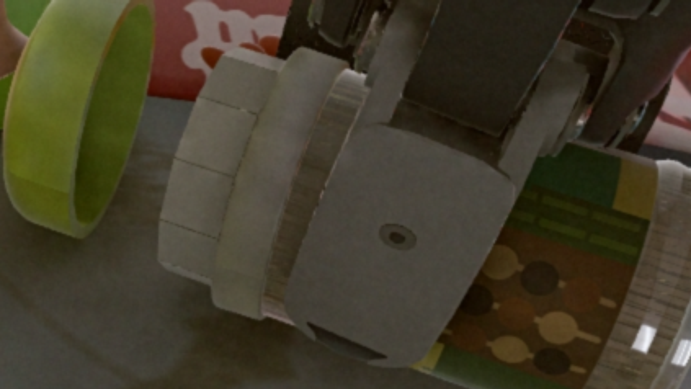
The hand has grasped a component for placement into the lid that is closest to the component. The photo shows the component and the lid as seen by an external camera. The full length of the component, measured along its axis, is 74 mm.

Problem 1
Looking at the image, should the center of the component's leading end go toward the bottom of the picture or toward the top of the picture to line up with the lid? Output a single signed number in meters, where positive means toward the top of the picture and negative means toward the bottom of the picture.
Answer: 0.0028
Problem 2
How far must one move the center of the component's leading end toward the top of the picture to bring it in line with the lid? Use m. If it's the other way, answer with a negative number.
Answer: 0.0028
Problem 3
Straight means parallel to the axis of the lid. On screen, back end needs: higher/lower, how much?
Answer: Higher, 2°
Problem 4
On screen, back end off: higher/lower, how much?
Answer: Lower, 2°
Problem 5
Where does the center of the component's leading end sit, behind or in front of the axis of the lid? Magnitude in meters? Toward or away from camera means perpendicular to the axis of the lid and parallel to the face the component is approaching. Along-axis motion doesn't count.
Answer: in front, 0.0092 m
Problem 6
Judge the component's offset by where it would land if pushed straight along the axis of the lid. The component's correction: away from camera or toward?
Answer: Away from the camera.
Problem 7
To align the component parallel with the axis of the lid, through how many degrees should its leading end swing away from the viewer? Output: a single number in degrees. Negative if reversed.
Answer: -5
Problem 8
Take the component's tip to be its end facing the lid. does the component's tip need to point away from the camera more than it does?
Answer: no
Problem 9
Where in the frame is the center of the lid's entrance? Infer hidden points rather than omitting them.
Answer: (114, 117)
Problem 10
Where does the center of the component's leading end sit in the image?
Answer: (202, 160)
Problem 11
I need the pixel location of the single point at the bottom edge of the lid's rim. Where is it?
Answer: (84, 226)
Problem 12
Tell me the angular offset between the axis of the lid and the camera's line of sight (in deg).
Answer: 77°
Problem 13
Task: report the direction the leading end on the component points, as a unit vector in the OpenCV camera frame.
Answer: [-0.92, -0.33, 0.20]
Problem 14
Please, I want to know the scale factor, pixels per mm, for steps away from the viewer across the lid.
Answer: 1.3
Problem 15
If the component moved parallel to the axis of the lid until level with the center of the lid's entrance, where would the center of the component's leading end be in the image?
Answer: (98, 130)
